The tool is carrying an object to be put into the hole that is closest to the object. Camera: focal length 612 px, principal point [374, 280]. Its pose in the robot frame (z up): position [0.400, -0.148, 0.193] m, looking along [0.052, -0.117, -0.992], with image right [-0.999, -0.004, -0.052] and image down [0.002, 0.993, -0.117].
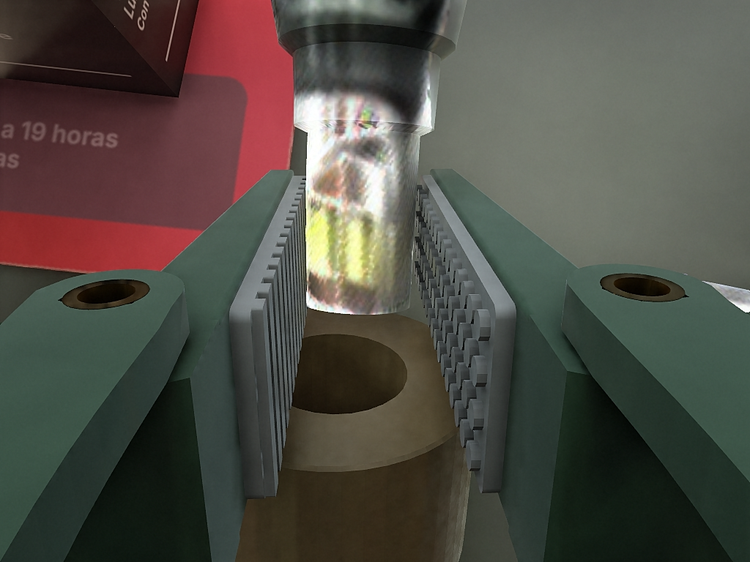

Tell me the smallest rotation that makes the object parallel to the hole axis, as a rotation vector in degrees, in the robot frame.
[-17, 1, 0]
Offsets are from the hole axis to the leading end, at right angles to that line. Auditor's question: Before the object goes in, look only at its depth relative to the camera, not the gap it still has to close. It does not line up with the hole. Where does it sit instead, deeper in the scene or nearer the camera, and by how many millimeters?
Deeper in the scene, 7.5 mm
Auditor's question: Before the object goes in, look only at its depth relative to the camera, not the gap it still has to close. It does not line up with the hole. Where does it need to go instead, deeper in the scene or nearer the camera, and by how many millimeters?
Nearer the camera, 7.5 mm
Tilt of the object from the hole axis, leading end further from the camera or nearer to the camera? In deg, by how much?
Nearer, 17°
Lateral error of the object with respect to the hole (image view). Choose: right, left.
Right
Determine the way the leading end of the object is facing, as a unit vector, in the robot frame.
[0.05, 0.97, -0.24]
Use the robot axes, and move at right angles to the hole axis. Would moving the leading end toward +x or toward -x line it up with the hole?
+x
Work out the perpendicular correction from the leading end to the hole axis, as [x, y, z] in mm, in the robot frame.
[3.1, 3.8, 6.7]
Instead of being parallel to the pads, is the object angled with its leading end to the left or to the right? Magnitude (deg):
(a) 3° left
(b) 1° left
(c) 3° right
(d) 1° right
a
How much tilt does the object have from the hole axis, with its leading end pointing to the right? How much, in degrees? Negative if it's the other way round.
-2
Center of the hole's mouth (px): [335, 369]
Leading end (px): [356, 304]
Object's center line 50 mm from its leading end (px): [366, 28]
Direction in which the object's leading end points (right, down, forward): [-0.04, 0.99, 0.13]
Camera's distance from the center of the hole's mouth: 11.4 cm
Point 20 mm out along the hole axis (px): [335, 269]
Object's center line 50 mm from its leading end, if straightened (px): [360, 16]
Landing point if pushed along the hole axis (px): [355, 349]
